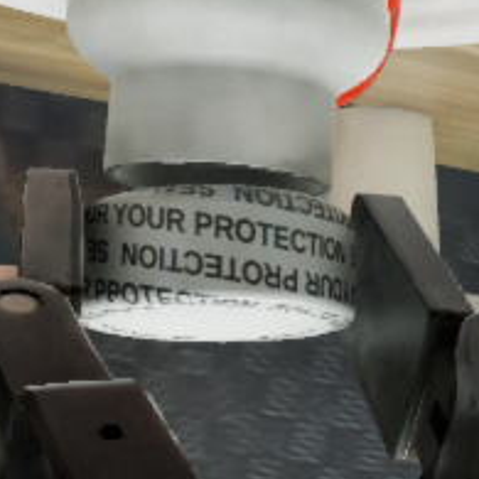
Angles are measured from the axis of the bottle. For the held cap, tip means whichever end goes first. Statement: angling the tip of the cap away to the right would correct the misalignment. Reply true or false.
true

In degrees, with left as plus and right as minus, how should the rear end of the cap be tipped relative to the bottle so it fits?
+4°

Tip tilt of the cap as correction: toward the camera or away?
As correction, the tip should be tilted 6° toward the camera.

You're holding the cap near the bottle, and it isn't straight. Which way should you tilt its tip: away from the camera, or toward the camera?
toward
